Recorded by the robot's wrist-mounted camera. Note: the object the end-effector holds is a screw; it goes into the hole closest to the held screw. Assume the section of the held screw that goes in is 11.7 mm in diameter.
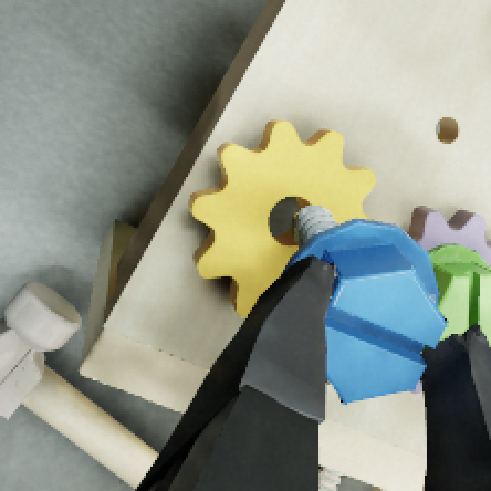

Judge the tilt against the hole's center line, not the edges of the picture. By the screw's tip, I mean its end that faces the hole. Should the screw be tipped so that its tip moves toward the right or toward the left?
Its tip should move toward the left.
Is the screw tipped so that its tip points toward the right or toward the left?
Its tip points toward the right.
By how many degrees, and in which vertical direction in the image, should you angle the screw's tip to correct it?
8° down
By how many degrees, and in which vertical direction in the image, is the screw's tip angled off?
8° up
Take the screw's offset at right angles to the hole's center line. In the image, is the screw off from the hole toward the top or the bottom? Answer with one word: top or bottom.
bottom
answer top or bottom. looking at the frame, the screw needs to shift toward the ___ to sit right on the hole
top
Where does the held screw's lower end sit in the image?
[310, 224]
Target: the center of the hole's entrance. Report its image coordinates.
[292, 220]
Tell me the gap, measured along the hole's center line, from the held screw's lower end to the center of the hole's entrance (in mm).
1.6 mm
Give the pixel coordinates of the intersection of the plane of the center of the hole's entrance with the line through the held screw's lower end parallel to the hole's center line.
[308, 223]
